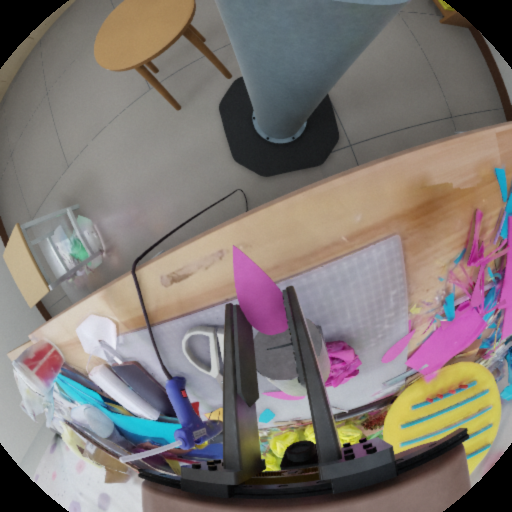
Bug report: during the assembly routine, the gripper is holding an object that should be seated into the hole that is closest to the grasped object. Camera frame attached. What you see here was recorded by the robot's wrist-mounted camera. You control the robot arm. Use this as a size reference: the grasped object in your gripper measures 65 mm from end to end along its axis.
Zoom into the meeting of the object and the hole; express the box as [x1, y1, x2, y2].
[180, 160, 380, 360]
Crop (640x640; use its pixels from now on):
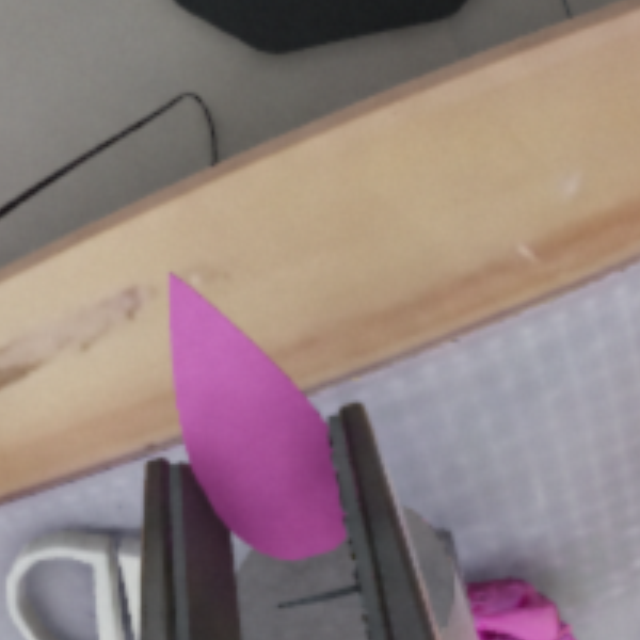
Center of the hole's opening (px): [335, 594]
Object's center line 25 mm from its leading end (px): [267, 465]
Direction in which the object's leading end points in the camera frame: [0.38, 0.83, 0.40]
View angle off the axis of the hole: 30 degrees
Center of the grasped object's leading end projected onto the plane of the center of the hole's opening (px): [344, 599]
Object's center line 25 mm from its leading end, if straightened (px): [267, 487]
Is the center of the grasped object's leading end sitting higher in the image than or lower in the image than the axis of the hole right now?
Lower
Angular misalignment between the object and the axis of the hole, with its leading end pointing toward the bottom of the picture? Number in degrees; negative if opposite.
12
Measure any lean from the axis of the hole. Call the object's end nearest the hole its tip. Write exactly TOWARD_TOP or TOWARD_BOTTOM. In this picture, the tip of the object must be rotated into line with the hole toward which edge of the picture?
TOWARD_TOP
